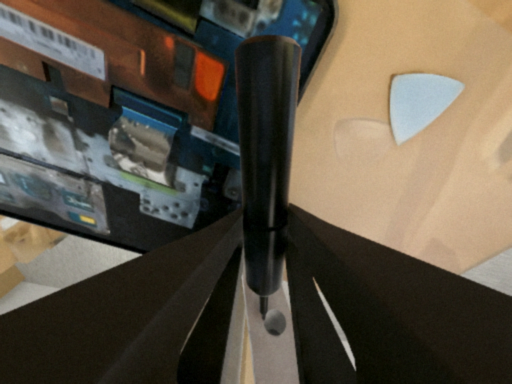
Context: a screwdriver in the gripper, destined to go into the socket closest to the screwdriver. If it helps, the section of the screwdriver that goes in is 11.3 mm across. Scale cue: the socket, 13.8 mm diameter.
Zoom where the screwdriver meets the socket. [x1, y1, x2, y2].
[190, 250, 290, 350]
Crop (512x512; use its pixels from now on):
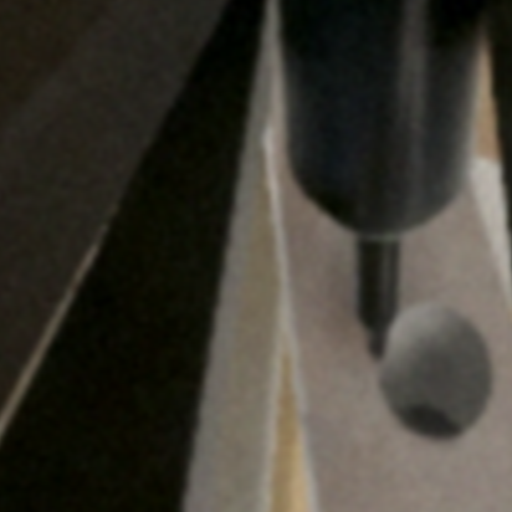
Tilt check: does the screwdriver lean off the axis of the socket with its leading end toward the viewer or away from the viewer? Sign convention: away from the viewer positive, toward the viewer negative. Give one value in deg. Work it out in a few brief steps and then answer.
If it were straight, the screwdriver would be seen about 21° from end-on
It's seen about 27° from end-on
Its tail end leans 27 - 21 = 6° away from the viewer, so its leading end points toward the viewer
Answer: -6
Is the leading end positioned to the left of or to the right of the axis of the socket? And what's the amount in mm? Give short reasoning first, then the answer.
Leading end at (376, 358), socket at (434, 367)
Gap along the axis ≈ 2.0 mm
Pushed straight in, it lands at (376, 365)
Its miss has a component of 58.4 px to the left
Scale that way ≈ 8.53 px/mm
Offset = 58.4 / 8.53 = 6.8 mm
Answer: Left, 6.8 mm
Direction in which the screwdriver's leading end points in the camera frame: [0.01, 0.90, 0.44]
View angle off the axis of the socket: 21°
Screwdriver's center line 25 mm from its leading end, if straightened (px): (380, 251)
